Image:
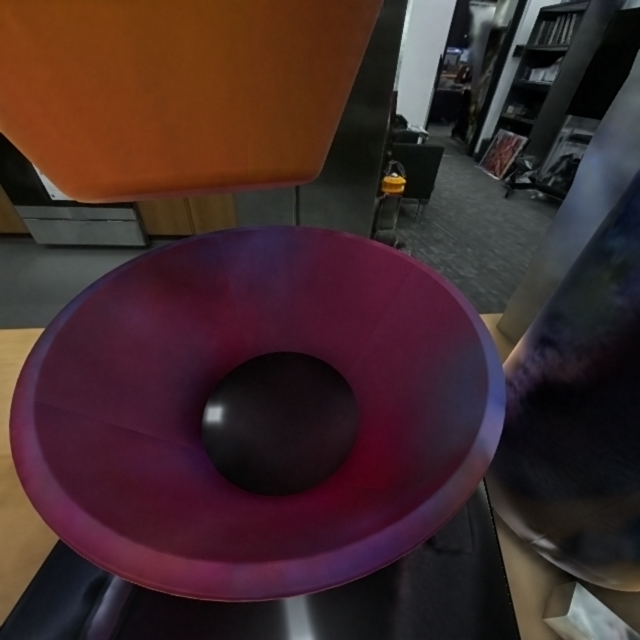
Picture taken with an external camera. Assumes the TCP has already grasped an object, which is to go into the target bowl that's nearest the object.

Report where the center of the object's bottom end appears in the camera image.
[208, 192]

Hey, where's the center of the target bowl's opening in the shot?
[280, 313]

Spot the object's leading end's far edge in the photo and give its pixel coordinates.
[217, 194]

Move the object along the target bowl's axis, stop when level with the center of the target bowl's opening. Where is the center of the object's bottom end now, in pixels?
[223, 270]

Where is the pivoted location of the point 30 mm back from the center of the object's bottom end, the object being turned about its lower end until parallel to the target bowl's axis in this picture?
[179, 48]

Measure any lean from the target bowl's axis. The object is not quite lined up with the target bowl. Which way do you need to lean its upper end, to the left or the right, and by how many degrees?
To the right, 3°

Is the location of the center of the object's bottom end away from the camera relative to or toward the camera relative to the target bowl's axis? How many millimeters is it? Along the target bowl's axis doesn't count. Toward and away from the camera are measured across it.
Away, 25.9 mm

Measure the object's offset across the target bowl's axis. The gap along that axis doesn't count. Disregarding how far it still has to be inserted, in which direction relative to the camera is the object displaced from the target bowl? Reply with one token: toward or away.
away

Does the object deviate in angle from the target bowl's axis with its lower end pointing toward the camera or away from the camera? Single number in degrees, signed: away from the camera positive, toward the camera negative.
-20

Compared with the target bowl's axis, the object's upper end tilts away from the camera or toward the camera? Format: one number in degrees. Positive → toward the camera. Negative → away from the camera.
-20

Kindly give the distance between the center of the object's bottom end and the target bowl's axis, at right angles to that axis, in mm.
30.0 mm
